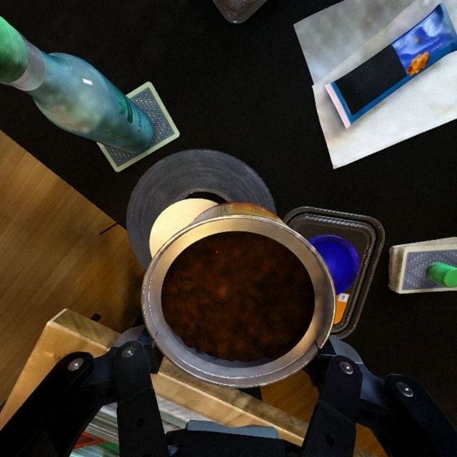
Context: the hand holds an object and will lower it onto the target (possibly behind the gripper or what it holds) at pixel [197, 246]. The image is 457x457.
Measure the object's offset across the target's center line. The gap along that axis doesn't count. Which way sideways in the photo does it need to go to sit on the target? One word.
left

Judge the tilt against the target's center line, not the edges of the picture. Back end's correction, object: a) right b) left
a

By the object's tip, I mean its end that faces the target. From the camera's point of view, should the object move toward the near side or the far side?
Toward the near side.

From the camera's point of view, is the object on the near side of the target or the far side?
The far side.
